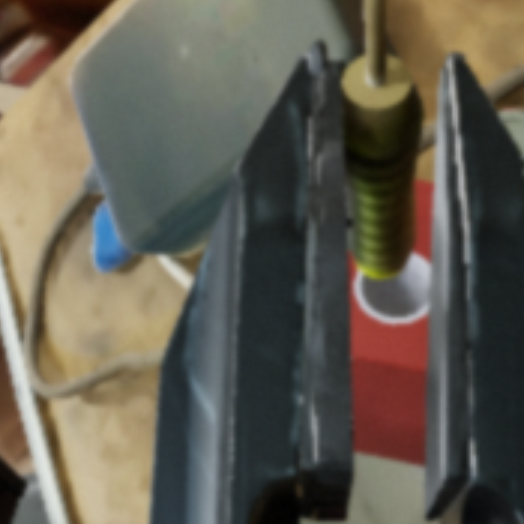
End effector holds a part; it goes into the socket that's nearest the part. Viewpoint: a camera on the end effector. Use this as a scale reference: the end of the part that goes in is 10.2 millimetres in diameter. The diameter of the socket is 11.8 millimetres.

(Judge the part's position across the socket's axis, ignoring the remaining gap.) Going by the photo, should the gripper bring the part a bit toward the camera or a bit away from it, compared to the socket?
A bit away from the camera, 3.8 mm.
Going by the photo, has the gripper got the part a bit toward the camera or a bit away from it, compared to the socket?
A bit toward the camera, 3.8 mm.
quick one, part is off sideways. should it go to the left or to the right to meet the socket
to the right
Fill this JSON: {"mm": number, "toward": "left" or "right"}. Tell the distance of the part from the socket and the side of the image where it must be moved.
{"mm": 2.4, "toward": "right"}
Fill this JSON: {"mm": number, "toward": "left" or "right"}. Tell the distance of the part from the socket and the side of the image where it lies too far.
{"mm": 2.4, "toward": "left"}
